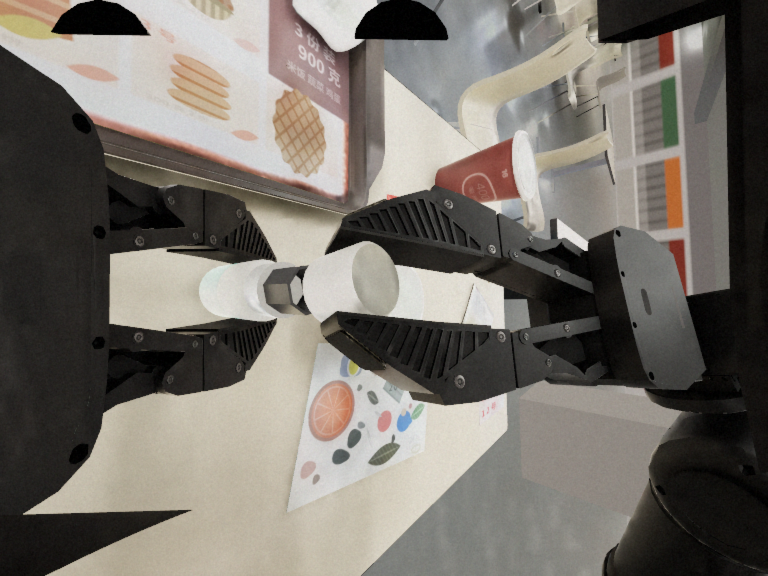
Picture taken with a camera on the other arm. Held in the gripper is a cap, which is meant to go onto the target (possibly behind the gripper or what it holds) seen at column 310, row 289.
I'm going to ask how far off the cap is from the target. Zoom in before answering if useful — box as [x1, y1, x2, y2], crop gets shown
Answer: [230, 220, 380, 370]
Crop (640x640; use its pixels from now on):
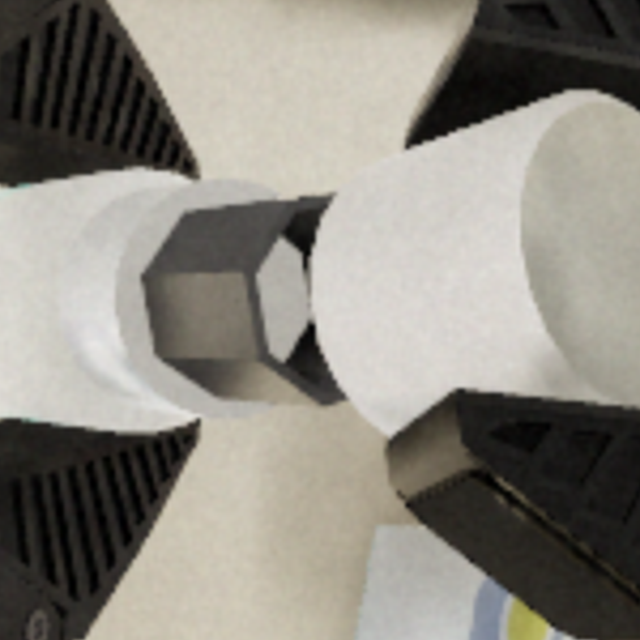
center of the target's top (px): (343, 296)
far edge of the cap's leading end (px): (541, 300)
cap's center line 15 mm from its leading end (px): (543, 274)
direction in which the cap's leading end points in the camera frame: [-0.77, 0.17, 0.61]
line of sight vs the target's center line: 34 deg
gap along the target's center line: 20 mm
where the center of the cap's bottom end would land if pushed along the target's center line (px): (321, 303)
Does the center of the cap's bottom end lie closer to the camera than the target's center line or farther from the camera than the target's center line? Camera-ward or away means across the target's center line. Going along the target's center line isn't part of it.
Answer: closer
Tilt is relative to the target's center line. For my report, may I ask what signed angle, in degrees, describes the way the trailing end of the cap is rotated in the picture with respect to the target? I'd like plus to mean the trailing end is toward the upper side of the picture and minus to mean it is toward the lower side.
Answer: +9°
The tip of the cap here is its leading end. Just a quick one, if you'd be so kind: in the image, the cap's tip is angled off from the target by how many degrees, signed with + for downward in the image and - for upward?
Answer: +9°
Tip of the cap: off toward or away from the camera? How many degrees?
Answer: Toward, 3°
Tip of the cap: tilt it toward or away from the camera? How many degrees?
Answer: Away, 3°
